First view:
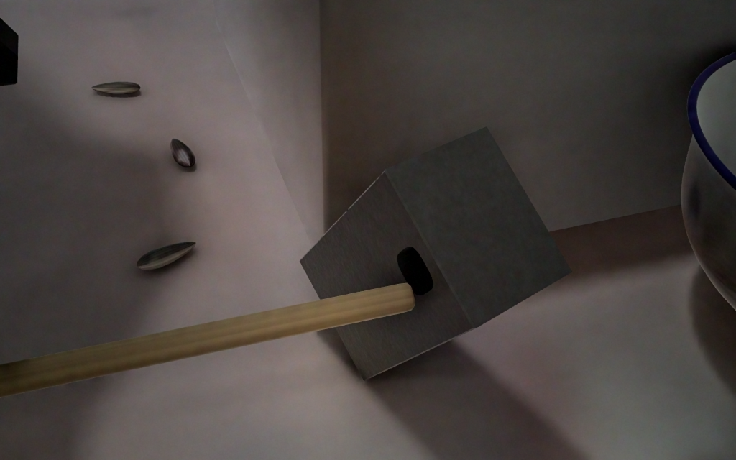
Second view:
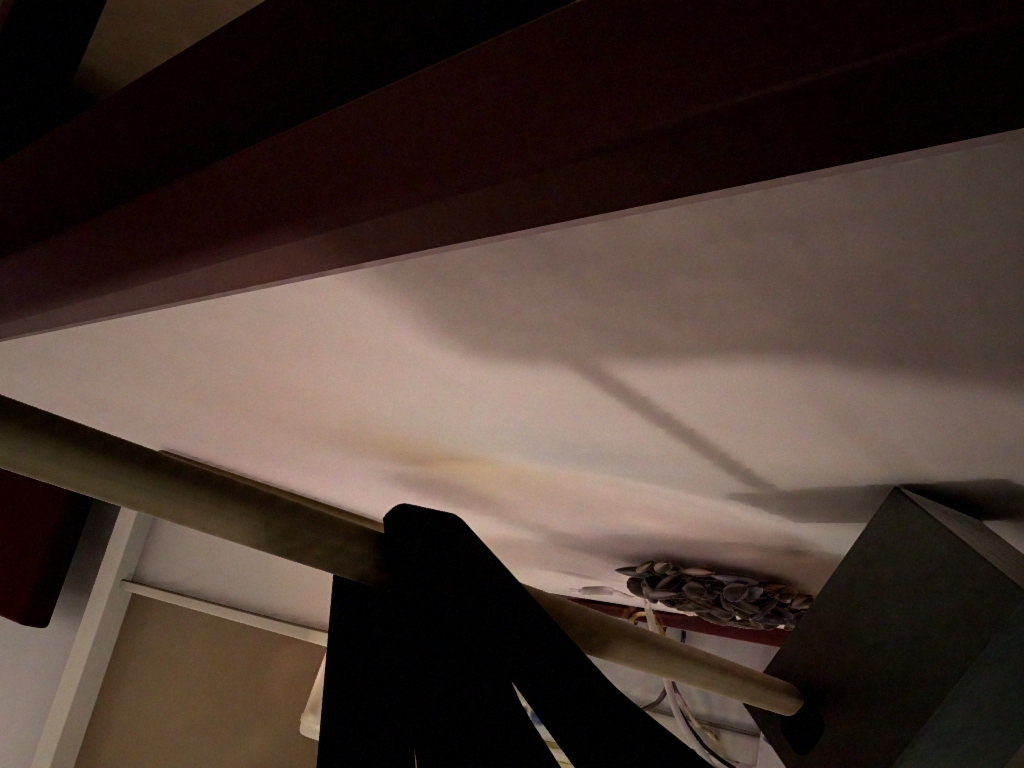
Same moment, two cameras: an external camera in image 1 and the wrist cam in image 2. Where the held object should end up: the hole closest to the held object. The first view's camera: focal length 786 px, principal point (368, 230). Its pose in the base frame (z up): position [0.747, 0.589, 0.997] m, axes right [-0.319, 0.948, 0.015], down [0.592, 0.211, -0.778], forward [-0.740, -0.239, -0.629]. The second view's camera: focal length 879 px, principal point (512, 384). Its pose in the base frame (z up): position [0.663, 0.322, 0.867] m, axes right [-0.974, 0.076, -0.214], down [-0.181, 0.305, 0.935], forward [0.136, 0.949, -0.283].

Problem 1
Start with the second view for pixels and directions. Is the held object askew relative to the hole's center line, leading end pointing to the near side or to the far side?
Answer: Far side
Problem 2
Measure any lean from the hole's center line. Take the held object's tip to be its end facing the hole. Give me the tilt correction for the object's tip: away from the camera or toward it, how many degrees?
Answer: Toward the camera, 21°
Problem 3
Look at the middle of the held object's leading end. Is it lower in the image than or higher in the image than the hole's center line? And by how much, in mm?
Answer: Higher, 5 mm
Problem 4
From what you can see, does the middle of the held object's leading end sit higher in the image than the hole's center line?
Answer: Yes
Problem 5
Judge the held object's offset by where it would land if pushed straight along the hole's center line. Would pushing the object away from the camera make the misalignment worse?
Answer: Yes
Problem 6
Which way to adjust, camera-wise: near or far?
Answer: Near.
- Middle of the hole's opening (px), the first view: (414, 271)
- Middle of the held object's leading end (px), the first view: (412, 295)
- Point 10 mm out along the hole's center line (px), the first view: (382, 287)
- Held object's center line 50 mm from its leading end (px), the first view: (207, 338)
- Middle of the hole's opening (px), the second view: (801, 725)
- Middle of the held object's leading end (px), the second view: (790, 700)
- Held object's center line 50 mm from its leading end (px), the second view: (699, 668)
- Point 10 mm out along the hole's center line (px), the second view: (772, 718)
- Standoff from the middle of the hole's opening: 2 mm
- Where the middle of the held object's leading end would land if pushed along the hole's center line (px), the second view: (797, 701)
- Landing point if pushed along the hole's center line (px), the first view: (419, 292)
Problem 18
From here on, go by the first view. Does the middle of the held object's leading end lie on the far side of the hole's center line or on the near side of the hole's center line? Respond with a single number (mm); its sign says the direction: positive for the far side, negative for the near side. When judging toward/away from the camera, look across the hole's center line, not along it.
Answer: 3
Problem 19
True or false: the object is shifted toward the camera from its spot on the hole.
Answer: False
